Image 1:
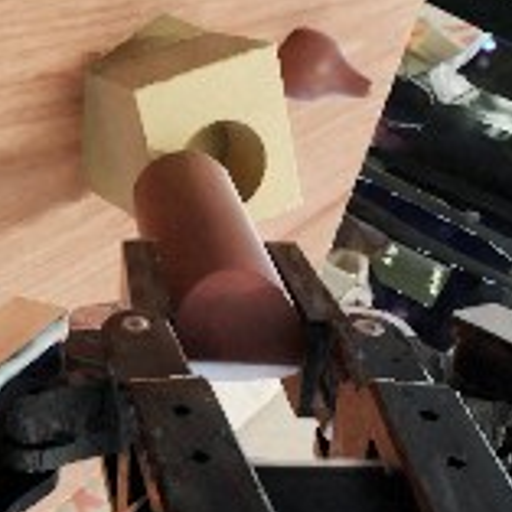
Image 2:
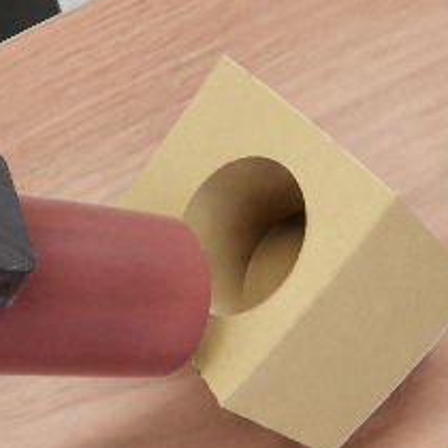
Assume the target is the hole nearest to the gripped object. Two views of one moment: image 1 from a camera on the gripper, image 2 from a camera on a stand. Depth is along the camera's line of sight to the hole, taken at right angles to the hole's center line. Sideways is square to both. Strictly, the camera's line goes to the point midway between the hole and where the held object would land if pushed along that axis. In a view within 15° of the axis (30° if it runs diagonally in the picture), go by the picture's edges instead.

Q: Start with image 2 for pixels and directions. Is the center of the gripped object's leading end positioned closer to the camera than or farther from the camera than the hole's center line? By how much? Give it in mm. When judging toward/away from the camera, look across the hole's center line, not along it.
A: farther, 3.3 mm
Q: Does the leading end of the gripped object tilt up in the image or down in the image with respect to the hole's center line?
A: up
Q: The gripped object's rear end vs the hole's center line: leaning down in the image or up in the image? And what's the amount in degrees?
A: down, 17 degrees
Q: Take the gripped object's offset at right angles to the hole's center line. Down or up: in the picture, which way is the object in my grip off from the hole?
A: down
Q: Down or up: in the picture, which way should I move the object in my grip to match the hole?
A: up
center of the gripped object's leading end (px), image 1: (181, 196)
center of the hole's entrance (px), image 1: (222, 168)
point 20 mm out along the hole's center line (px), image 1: (257, 186)
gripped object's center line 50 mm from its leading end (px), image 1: (213, 291)
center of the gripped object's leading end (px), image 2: (157, 295)
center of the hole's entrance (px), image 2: (237, 234)
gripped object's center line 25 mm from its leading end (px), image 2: (33, 285)
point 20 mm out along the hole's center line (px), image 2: (165, 186)
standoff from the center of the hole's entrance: 7.0 mm
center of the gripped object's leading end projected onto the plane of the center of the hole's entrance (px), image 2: (181, 308)
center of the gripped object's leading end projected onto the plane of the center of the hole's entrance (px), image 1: (171, 189)
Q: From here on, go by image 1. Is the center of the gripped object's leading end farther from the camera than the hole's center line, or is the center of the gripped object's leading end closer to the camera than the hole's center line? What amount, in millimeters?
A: closer, 10.0 mm
